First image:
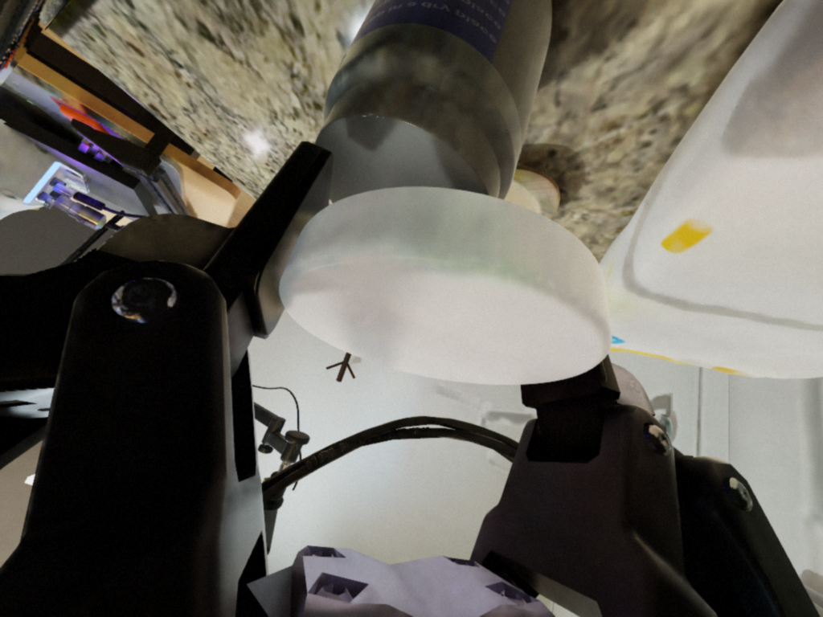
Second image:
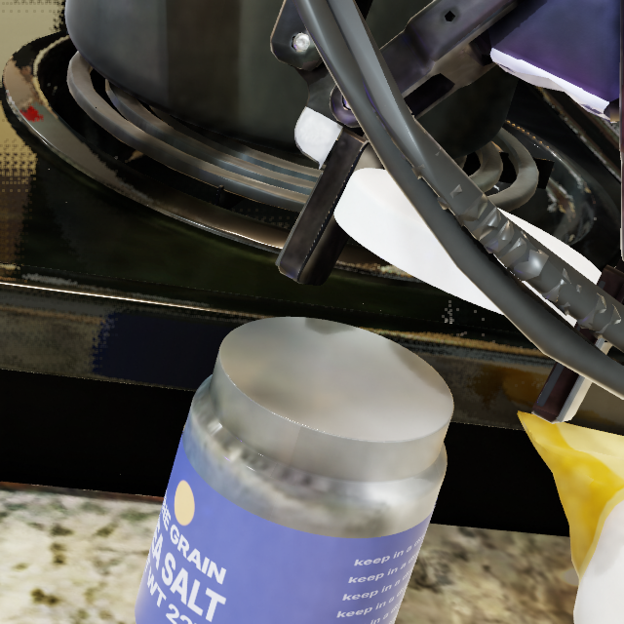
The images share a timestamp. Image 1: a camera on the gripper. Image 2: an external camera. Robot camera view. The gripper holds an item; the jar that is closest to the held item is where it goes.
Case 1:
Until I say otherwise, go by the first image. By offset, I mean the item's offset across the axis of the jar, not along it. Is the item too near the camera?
Yes
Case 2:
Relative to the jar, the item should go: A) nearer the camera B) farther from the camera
B
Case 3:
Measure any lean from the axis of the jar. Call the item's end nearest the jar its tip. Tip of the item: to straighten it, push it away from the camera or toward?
Toward
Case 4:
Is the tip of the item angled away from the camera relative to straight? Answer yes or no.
yes
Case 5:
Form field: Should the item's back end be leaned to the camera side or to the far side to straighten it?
The back end should be leaned 11.0° to the far side.
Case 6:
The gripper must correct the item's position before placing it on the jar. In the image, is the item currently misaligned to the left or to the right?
To the right
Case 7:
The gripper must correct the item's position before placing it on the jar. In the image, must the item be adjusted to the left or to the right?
To the left
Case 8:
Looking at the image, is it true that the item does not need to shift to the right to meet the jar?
Yes
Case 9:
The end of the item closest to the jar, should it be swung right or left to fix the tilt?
It should be swung right.
